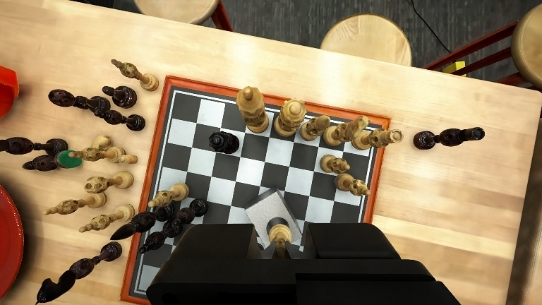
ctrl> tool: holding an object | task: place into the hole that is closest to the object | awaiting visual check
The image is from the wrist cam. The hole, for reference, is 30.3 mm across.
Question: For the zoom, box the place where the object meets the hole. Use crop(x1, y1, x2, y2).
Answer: crop(220, 190, 330, 300)
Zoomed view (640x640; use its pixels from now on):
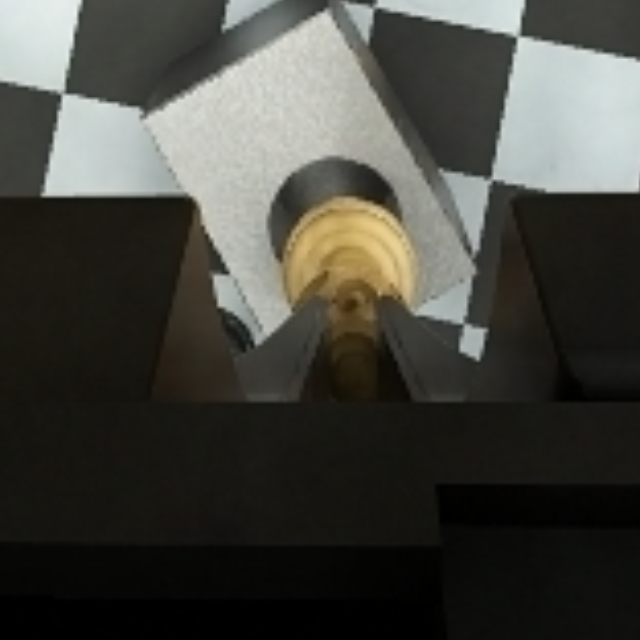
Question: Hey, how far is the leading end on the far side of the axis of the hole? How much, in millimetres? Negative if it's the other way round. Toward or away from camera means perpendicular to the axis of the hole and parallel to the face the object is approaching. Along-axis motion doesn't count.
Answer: +4
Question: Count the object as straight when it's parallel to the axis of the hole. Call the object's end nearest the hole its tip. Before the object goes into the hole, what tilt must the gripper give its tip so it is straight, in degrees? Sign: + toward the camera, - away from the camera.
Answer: +13°
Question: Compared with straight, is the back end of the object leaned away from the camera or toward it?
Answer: Toward the camera
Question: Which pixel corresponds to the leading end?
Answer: (348, 270)
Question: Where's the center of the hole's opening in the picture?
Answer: (335, 226)
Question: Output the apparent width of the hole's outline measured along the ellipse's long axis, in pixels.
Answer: 138 px
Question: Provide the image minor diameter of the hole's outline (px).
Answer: 134 px
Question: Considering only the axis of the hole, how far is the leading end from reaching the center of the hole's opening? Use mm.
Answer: 12 mm
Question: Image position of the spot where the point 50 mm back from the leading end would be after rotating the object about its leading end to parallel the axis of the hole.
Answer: (361, 423)
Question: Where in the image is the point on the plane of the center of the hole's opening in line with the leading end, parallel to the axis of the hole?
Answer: (346, 244)
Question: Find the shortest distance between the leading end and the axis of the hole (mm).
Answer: 5 mm
